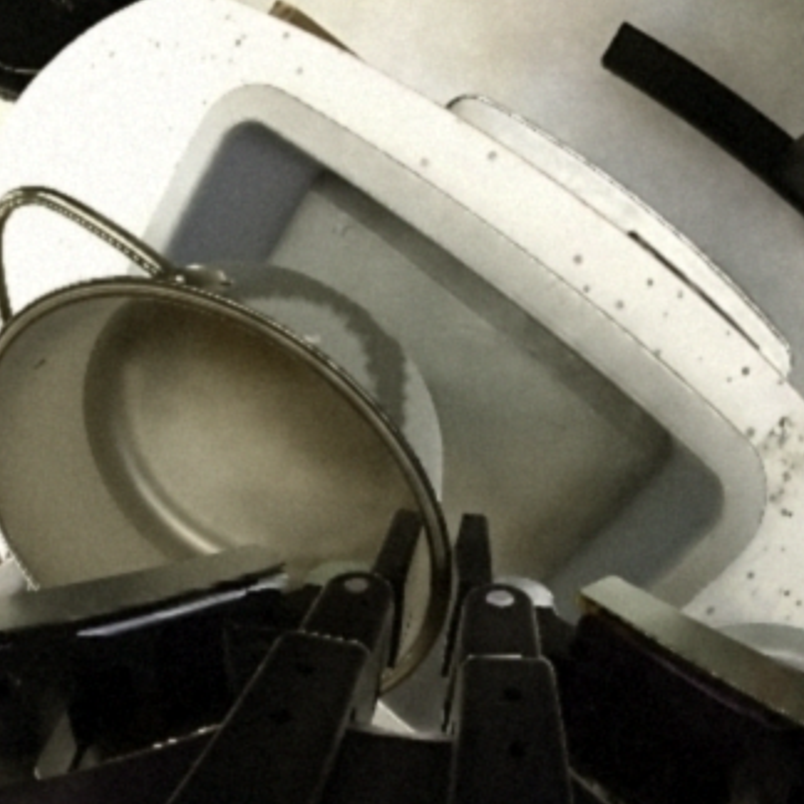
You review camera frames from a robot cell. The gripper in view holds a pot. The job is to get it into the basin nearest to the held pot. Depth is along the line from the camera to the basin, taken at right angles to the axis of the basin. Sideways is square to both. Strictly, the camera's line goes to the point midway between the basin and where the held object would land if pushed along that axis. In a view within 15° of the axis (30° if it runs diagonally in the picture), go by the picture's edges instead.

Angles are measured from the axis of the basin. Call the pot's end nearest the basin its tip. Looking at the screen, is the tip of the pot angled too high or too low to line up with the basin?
Too high

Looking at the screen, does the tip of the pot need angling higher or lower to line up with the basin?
Lower

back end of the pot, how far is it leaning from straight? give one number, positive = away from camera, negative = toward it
-3°

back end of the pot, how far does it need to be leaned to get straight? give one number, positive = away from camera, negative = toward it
+3°

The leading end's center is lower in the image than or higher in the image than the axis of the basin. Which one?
Higher

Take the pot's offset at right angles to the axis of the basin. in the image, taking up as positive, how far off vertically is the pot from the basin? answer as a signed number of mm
+19 mm

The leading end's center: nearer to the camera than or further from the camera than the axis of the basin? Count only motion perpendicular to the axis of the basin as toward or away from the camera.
Further
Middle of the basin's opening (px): [344, 454]
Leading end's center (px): [259, 436]
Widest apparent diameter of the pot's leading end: 316 px
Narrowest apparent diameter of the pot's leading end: 260 px
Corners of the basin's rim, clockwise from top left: [236, 105], [744, 500], [431, 748], [90, 406]
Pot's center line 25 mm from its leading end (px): [227, 475]
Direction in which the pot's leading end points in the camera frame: [0.32, -0.31, 0.90]
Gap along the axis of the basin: 30 mm
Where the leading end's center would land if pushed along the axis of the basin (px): [305, 415]
